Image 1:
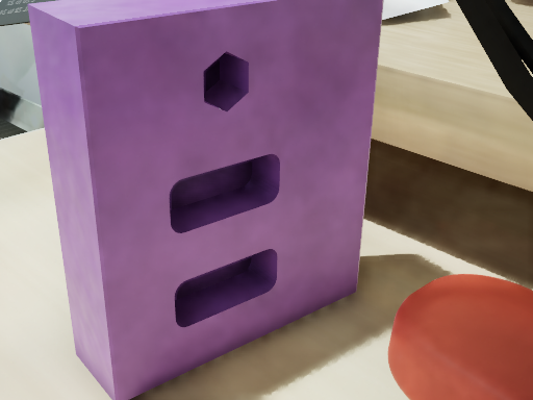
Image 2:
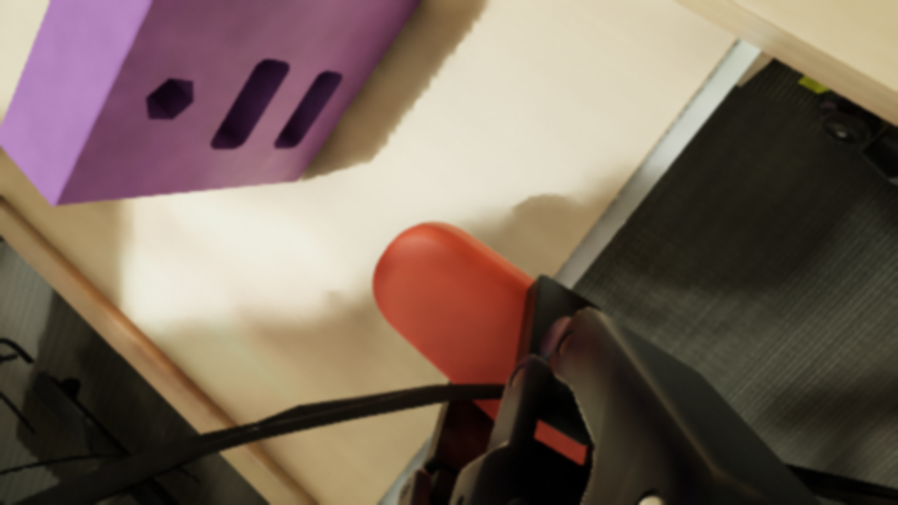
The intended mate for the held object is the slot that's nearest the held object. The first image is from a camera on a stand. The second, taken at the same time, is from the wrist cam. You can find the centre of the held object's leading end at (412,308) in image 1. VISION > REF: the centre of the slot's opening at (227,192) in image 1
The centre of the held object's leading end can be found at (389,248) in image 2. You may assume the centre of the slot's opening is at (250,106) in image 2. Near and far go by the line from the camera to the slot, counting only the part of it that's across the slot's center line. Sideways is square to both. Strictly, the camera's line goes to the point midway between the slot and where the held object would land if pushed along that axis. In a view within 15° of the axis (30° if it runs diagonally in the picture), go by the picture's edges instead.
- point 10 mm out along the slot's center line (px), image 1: (248,205)
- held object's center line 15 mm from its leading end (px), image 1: (473,344)
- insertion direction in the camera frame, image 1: [-0.61, -0.37, 0.70]
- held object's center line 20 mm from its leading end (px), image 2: (438,287)
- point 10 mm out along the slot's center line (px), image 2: (269,126)
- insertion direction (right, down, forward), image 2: [-0.70, -0.70, 0.15]
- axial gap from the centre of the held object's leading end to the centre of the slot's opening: 69 mm
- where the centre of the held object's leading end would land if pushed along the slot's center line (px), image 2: (250,105)
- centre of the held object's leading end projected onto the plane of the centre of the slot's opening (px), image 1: (228,192)

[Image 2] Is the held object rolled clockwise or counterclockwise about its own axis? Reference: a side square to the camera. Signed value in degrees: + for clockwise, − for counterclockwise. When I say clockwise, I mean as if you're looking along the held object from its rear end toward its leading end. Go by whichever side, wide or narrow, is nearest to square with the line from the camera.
-24

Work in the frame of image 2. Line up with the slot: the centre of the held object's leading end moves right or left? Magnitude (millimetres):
0 mm

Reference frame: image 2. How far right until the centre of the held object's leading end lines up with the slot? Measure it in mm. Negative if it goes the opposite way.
0

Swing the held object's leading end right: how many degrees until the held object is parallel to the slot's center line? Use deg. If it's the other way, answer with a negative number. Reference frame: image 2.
7

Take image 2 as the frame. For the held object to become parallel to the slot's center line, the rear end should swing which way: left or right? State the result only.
left
